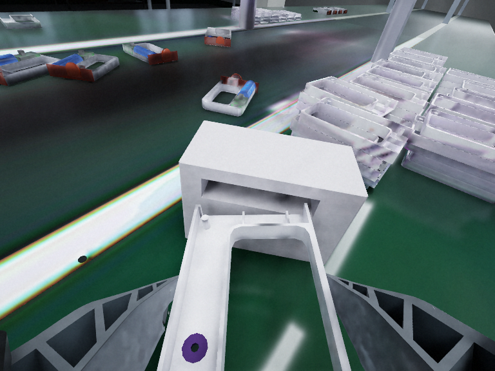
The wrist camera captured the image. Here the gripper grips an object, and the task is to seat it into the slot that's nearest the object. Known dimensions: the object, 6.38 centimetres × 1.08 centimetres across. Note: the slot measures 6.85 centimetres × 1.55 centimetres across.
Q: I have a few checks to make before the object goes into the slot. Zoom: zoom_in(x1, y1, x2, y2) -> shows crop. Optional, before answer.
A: zoom_in(130, 101, 400, 371)
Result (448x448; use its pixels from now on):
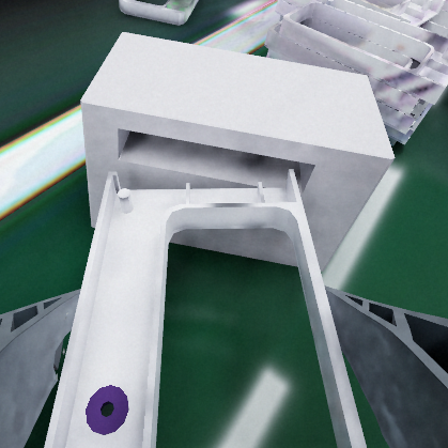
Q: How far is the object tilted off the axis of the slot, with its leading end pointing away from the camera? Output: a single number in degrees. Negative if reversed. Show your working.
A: If it were straight, the object would be seen about 47° from end-on
It's seen about 46° from end-on
Its tail end leans 47 - 46 = 1° towards the camera, so its leading end points away from the camera
Answer: +1
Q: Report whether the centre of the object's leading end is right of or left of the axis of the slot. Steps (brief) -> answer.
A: Leading end at (200, 181), slot at (212, 162)
Gap along the axis ≈ 5.0 mm
Pushed straight in, it lands at (202, 171)
Its miss has a component of 8.5 px left
Scale that way ≈ 2.79 px/mm
Offset = 8.5 / 2.79 = 3.0 mm
Answer: Left
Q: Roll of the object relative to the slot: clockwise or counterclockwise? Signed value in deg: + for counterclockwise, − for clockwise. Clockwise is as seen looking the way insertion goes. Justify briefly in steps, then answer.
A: Across its leading end, its midline runs from (110, 182) to (291, 179)
Matched to the slot, that would run from (109, 173) to (288, 188)
So it's rolled about 8° counterclockwise
Answer: +8
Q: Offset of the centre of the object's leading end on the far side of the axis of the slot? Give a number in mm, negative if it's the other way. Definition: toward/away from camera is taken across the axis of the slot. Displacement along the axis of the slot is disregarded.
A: +5.2
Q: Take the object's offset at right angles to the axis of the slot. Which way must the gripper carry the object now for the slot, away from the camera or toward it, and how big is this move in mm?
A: Toward the camera, 5.2 mm.
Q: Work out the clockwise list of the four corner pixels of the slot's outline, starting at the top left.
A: (117, 128), (315, 164), (302, 194), (118, 160)
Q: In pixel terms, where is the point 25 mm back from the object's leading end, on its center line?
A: (201, 240)
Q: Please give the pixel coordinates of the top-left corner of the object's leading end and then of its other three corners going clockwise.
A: (108, 171), (293, 168), (289, 190), (113, 192)
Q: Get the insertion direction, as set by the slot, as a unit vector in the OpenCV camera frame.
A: [0.14, -0.65, 0.75]
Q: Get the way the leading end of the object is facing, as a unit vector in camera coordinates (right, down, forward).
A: [0.00, -0.65, 0.76]
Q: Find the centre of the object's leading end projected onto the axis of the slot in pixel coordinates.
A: (211, 172)
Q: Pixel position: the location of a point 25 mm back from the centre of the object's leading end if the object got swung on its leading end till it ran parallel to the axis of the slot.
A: (190, 240)
